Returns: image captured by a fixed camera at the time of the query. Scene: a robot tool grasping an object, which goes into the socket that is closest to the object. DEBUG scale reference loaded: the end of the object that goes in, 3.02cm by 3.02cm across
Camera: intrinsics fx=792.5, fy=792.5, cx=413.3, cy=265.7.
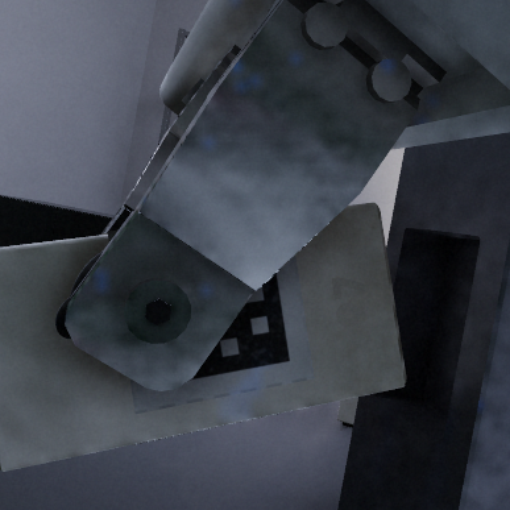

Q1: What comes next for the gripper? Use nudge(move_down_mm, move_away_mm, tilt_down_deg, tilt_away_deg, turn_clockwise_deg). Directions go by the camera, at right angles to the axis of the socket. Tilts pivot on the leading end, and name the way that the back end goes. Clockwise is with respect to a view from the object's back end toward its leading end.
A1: nudge(3.5, -8.6, -18, -1, 9)

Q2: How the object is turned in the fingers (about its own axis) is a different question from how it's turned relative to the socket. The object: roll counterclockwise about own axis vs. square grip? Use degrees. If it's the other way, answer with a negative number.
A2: 9

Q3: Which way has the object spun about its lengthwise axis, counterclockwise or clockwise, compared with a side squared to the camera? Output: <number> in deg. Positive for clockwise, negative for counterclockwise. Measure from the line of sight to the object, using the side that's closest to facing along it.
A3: 1

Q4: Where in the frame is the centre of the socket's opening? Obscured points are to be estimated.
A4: [421, 325]

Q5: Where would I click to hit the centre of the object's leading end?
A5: [367, 296]

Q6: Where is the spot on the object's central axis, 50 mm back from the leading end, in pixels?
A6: [61, 346]

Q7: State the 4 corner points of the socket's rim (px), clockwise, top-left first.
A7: [404, 227], [481, 235], [442, 447], [373, 395]

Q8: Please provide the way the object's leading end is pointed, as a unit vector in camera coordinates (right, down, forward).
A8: [0.92, -0.14, 0.35]

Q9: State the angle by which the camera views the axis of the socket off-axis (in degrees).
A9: 67°

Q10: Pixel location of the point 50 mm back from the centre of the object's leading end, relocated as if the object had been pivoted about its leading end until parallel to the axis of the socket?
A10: [62, 248]

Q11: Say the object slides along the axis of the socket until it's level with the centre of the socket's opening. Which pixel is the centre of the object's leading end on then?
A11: [405, 302]

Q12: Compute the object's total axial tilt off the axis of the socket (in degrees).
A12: 18°
